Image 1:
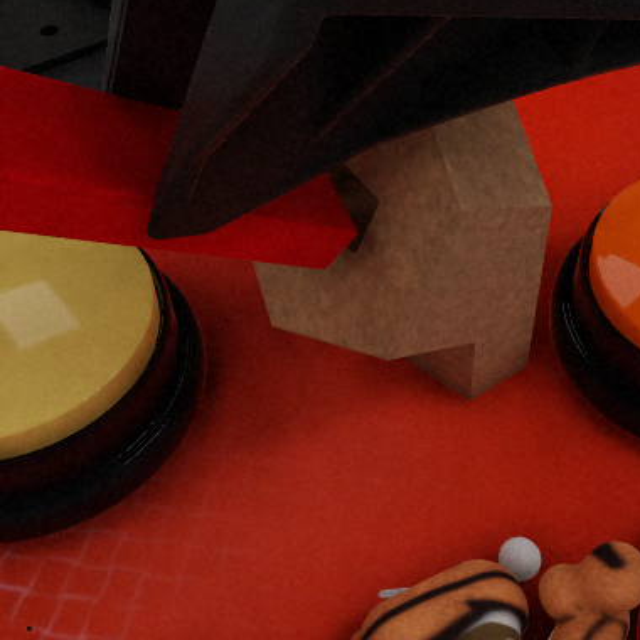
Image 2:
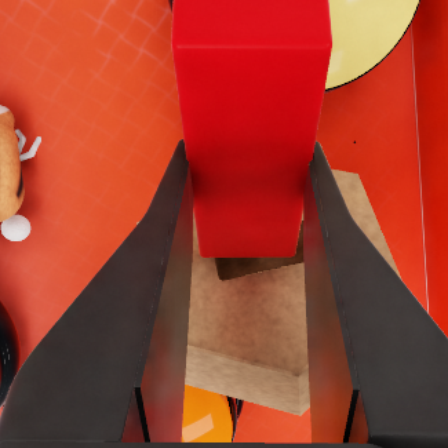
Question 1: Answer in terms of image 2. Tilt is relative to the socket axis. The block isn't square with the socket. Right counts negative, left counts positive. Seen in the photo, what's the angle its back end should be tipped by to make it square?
4.5°
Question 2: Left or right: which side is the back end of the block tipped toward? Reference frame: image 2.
Right
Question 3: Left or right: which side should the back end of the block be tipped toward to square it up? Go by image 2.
Left
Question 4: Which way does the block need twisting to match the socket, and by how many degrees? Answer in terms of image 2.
Counterclockwise, 11.9°
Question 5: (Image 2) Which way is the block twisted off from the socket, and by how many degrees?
Clockwise, 11.9°
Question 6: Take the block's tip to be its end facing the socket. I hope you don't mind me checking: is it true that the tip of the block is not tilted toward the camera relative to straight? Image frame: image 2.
Yes
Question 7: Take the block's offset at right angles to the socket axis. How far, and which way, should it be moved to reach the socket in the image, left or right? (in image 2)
4.2 mm right
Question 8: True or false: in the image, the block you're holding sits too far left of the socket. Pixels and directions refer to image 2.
True
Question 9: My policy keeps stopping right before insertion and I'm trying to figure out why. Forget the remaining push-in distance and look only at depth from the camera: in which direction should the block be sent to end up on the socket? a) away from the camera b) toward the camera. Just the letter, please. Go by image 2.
b
